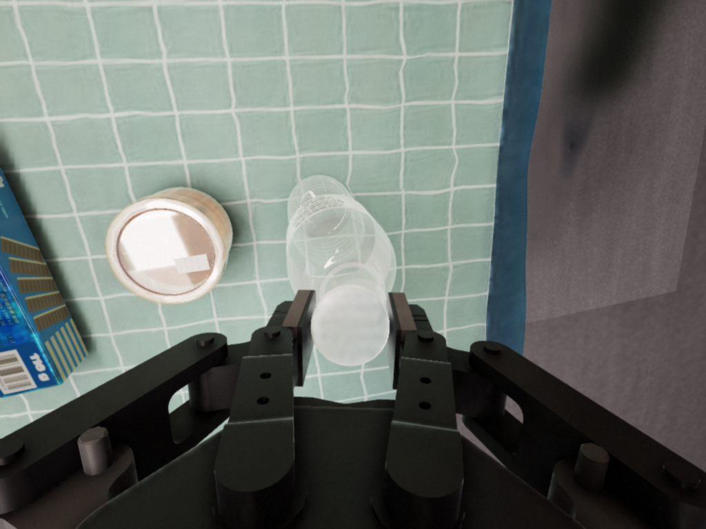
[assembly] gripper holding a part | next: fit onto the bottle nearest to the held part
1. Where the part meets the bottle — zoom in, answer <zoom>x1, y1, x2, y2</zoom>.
<zoom>260, 220, 420, 380</zoom>
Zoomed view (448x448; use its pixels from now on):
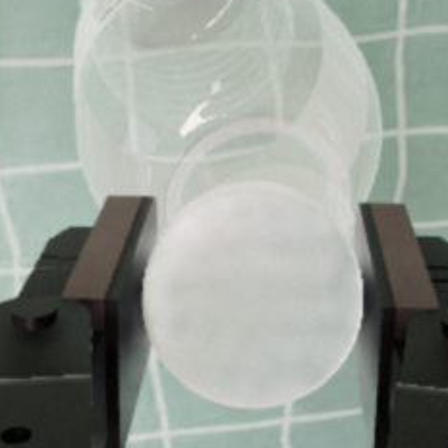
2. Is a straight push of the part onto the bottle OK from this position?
Not yet. Swing the part's back end 3° to the right and 20° further from the camera, pivoting on its leading end. Shift the part 4.7 mm to the right and 0.9 mm nearer to the camera. Then slide it straight on.
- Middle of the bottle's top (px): [273, 242]
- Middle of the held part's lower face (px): [253, 283]
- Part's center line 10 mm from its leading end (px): [252, 295]
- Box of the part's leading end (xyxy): [149, 179, 357, 385]
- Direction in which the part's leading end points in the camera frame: [0.00, -0.03, 1.00]
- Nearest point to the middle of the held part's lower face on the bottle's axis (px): [282, 266]
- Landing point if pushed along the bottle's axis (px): [245, 258]
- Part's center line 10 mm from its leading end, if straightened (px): [264, 317]
